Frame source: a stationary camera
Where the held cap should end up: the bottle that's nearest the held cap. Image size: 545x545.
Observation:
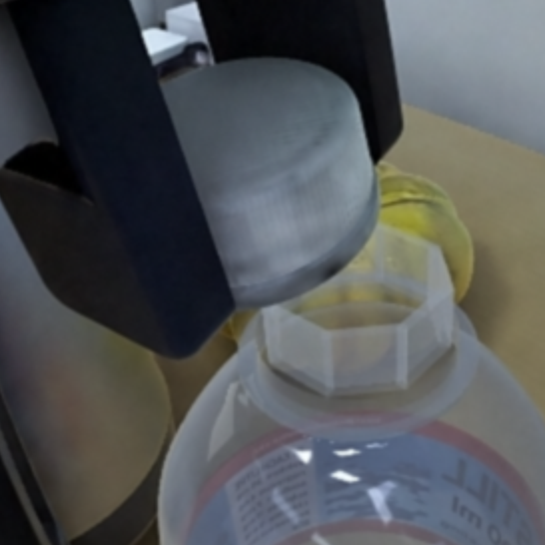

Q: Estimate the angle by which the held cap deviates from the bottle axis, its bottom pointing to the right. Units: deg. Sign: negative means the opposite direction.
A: 6
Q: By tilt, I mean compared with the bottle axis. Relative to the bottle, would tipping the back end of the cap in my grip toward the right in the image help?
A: Yes
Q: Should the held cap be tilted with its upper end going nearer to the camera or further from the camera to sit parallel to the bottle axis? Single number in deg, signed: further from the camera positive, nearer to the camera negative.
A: 8
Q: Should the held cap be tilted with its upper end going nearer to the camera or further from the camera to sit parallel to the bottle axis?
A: Further
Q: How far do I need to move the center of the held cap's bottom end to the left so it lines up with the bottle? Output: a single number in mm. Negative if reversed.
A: -11.3
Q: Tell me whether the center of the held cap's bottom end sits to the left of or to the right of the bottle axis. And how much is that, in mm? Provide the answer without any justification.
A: Left, 11.3 mm
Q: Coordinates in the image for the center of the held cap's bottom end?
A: (248, 215)
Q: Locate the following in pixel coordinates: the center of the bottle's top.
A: (354, 275)
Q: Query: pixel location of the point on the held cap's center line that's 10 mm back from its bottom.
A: (225, 141)
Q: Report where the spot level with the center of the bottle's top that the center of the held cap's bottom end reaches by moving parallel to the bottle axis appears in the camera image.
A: (259, 290)
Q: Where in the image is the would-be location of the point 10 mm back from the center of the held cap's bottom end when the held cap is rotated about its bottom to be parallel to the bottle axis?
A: (236, 132)
